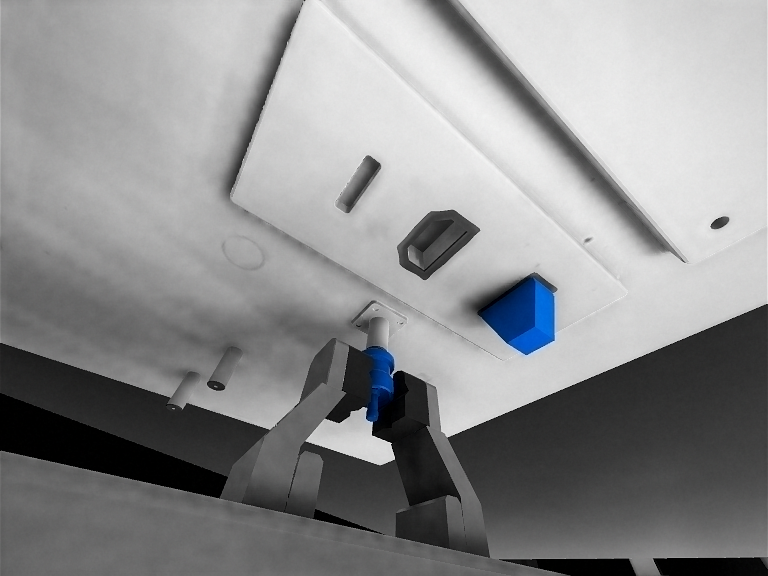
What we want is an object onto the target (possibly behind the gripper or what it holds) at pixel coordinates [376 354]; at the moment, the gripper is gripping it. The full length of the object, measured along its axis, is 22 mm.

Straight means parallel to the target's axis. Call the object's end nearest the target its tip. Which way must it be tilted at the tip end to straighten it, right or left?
right
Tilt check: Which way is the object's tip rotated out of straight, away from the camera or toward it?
The tip is rotated 4° away from the camera.
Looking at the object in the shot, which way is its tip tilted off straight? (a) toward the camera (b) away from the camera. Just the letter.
b
